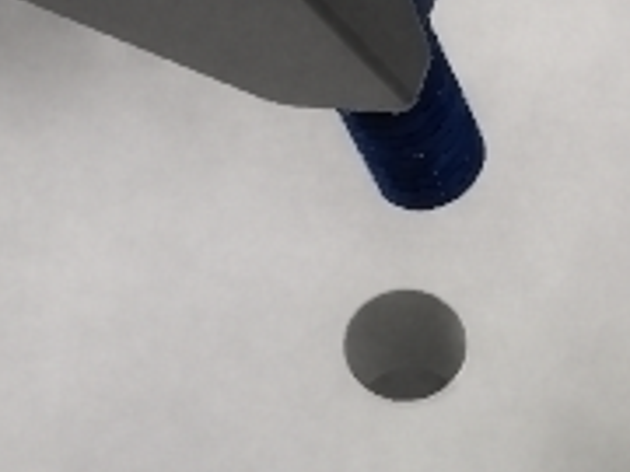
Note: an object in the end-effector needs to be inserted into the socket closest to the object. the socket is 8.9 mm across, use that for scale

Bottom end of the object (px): (431, 163)
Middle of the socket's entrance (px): (405, 344)
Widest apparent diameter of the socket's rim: 120 px
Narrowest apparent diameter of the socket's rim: 108 px
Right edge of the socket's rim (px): (466, 341)
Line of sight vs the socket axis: 25 degrees
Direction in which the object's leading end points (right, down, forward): [0.25, 0.52, 0.81]
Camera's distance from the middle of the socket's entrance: 24.1 cm
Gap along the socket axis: 20.1 mm
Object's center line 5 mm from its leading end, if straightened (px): (429, 129)
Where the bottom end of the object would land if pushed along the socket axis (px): (436, 289)

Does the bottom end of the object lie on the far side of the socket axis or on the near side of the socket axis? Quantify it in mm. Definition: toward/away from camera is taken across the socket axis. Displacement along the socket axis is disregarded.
Far side, 4.5 mm

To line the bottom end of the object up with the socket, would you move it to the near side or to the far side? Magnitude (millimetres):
Near side, 4.5 mm

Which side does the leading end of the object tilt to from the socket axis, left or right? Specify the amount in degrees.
Right, 14 degrees

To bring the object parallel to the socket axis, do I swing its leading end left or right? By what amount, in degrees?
Left, 14 degrees

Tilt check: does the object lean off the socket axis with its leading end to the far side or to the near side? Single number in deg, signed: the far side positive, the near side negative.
-7

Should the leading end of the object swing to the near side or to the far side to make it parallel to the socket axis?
Far side
